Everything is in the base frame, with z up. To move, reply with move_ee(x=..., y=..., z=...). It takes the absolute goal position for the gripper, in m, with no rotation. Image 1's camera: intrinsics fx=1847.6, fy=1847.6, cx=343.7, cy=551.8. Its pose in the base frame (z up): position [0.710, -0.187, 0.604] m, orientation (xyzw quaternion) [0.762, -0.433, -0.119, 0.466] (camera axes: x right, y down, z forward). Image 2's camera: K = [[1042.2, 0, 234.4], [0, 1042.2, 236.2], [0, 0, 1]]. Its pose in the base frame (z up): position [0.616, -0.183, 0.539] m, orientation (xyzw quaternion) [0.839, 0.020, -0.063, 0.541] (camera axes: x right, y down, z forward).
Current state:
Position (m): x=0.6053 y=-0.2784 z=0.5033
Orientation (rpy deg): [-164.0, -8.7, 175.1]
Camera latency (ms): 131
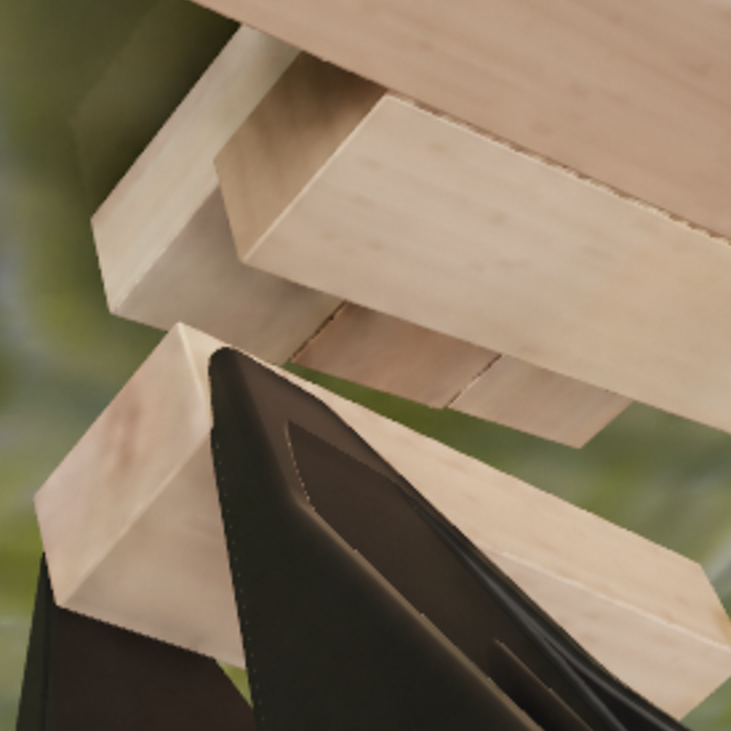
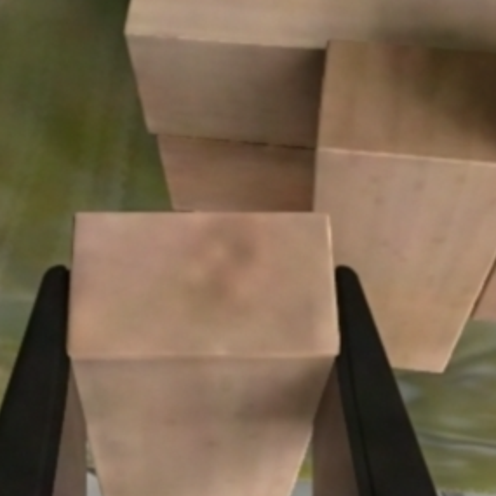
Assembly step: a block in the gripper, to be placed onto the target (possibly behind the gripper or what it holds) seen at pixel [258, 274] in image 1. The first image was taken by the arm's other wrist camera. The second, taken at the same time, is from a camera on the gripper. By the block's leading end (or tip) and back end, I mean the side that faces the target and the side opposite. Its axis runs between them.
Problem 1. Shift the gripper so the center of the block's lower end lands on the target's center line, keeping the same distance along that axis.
move_ee(x=0.6055, y=-0.2685, z=0.5033)

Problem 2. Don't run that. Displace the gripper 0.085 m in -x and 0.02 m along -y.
move_ee(x=0.5203, y=-0.2984, z=0.5033)
